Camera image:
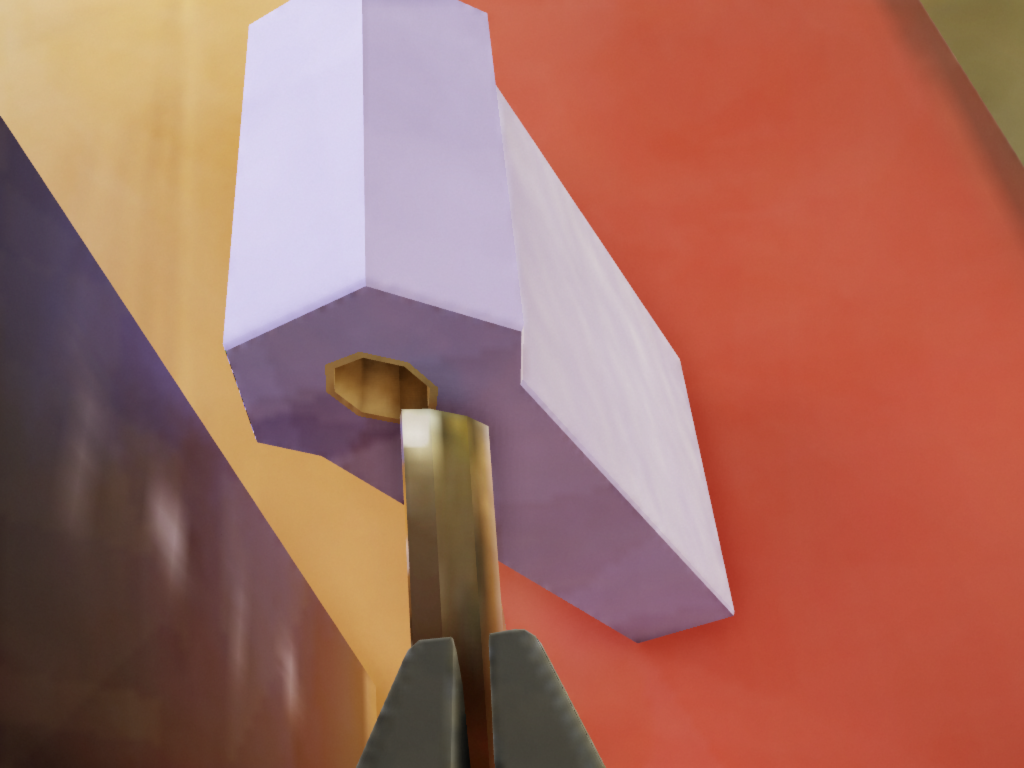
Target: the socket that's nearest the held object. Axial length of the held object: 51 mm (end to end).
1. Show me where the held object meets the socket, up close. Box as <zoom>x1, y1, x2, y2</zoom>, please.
<zoom>260, 330, 650, 720</zoom>
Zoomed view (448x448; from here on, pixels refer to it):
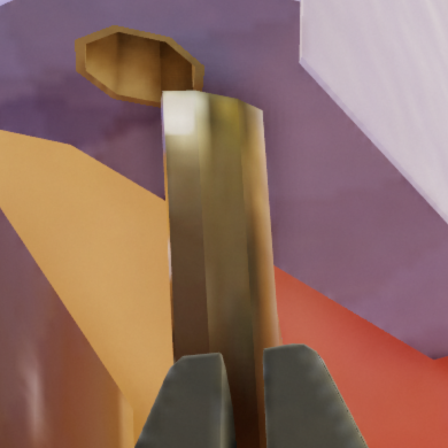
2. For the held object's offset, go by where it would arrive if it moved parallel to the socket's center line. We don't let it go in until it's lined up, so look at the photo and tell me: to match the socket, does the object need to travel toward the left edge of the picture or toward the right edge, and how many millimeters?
Toward the left edge, 5.2 mm
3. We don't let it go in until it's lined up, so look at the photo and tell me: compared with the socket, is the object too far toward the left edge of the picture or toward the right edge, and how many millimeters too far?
Toward the right edge, 5.2 mm
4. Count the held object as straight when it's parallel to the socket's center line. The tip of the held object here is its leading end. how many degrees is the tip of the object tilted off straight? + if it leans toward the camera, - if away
+18°
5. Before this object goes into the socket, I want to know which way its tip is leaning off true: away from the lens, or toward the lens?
Toward the lens
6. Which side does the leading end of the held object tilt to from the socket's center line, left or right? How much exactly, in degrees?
1° left
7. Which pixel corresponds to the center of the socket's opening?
(140,68)
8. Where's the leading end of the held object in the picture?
(211,97)
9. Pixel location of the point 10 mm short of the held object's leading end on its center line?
(219,230)
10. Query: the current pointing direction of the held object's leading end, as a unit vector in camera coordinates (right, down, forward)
[-0.08, -0.95, 0.29]
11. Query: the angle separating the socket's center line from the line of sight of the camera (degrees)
55
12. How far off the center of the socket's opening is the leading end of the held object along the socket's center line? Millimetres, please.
2.9 mm
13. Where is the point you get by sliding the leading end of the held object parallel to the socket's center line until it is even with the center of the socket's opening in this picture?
(209,65)
